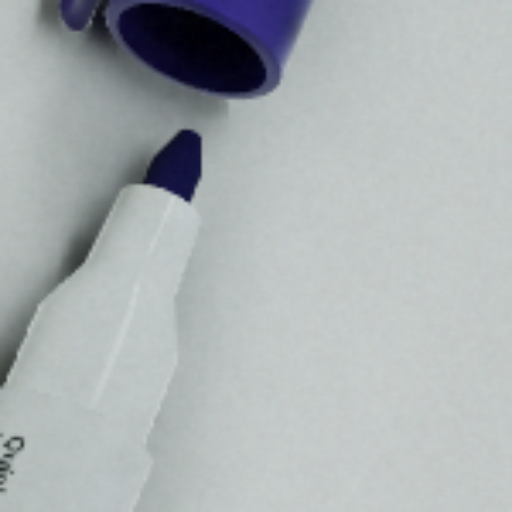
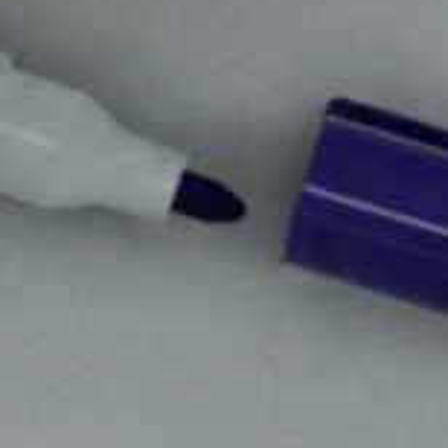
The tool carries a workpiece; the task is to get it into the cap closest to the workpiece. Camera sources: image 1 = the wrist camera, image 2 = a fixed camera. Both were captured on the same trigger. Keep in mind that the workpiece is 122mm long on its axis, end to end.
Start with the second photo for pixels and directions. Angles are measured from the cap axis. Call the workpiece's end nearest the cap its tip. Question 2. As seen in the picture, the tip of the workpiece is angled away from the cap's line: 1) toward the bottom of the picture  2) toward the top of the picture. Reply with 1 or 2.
1

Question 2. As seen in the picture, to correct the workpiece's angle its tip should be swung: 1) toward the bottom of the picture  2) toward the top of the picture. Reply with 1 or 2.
2

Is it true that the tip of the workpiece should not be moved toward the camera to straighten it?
No

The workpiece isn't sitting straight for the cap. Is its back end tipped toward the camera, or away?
Toward

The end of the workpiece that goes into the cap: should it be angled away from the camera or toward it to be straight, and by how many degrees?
Toward the camera, 5°

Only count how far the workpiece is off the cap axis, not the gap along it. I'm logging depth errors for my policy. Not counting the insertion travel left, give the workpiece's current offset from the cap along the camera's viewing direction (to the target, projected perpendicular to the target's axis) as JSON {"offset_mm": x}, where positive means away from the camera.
{"offset_mm": 2}

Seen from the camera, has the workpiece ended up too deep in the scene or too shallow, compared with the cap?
Too deep

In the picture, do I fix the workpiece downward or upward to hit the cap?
Fix it upward in the picture.
